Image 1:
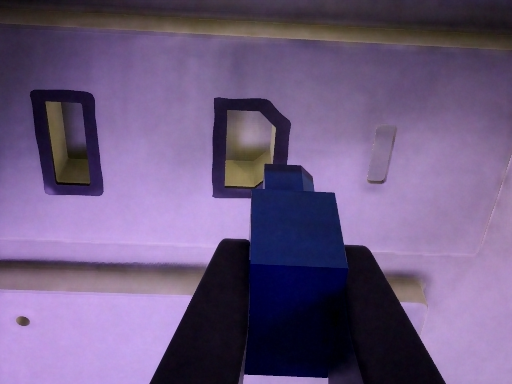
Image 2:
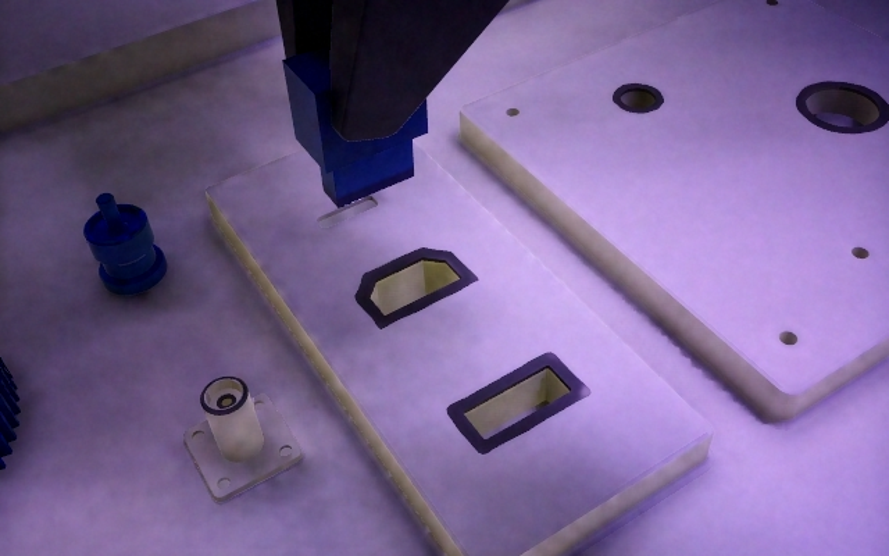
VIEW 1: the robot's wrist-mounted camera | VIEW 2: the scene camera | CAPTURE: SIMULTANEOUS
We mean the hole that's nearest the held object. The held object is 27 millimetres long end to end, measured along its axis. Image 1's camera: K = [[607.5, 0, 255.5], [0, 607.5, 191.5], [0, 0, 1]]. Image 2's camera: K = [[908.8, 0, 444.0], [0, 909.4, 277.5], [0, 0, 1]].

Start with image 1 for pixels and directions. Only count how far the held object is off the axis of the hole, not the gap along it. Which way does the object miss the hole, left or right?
right

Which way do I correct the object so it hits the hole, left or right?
left

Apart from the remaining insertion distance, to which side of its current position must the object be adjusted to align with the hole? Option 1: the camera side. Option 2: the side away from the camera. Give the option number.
2

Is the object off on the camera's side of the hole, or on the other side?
the camera's side
